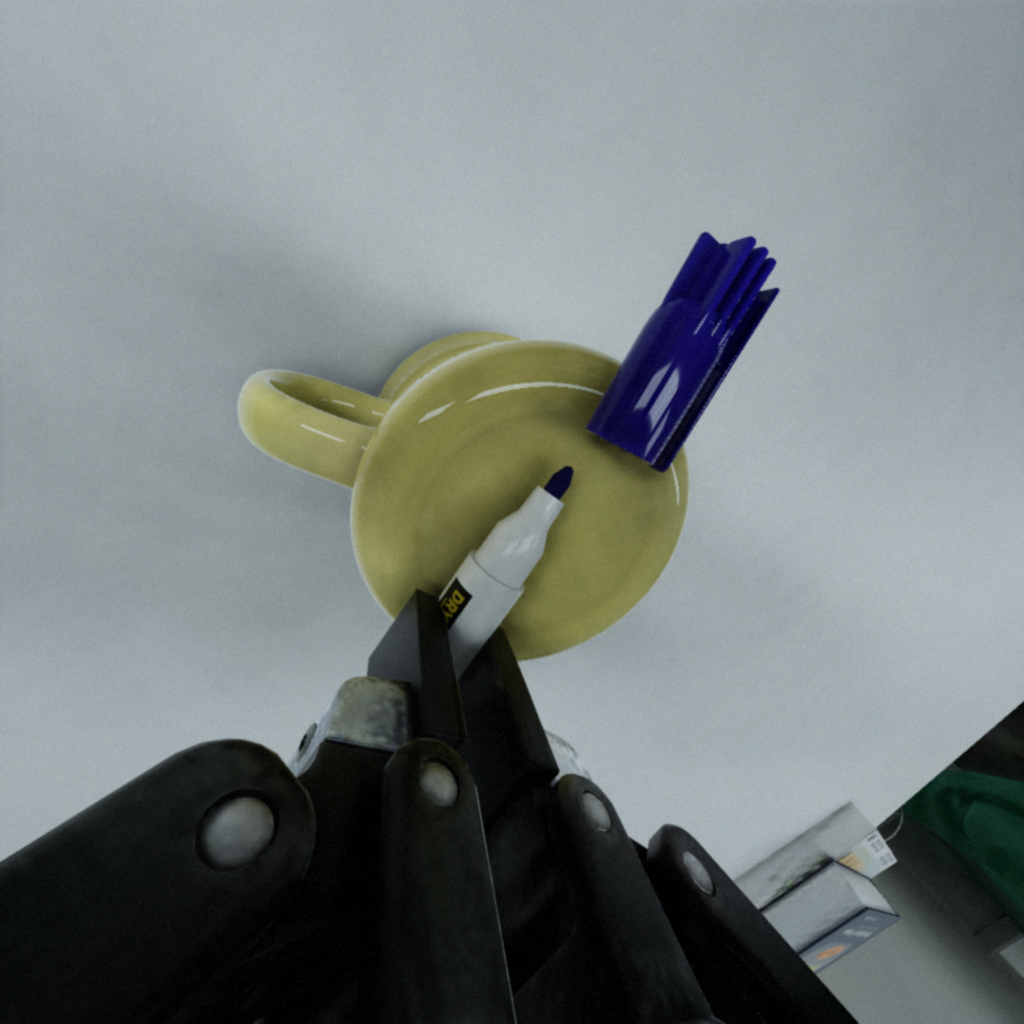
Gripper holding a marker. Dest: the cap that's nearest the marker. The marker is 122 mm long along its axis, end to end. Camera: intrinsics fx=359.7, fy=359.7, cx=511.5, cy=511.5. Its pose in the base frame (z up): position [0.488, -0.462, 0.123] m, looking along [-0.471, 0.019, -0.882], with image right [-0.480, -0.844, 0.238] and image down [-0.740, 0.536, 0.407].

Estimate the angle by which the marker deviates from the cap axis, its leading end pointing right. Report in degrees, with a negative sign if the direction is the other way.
5
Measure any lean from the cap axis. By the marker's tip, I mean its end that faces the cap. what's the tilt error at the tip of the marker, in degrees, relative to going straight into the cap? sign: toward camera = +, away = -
-10°
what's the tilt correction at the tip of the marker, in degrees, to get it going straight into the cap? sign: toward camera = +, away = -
+10°
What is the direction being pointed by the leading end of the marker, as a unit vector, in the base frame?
[0.39, -0.92, -0.09]
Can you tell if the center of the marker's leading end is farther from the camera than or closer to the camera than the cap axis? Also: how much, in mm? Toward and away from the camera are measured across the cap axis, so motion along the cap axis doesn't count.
Hard to tell from this view: somewhere between 16.0 mm closer and 4.0 mm farther. I'd look again from closer, or from another side.
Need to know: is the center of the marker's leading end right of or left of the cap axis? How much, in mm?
Left, 6.4 mm
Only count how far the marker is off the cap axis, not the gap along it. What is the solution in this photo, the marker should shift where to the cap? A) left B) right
B
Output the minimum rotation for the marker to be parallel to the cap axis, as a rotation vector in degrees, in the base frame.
[-5, -3, 10]
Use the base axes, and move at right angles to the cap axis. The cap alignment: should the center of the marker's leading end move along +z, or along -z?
+z
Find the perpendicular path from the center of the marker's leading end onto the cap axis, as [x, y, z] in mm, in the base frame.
[-3.9, -2.5, 4.8]
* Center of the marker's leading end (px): (571, 466)
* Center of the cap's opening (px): (617, 447)
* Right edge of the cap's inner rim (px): (646, 462)
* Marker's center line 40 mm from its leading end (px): (470, 609)
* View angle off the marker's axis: 86°
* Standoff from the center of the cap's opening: 8.2 mm
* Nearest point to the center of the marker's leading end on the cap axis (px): (597, 481)
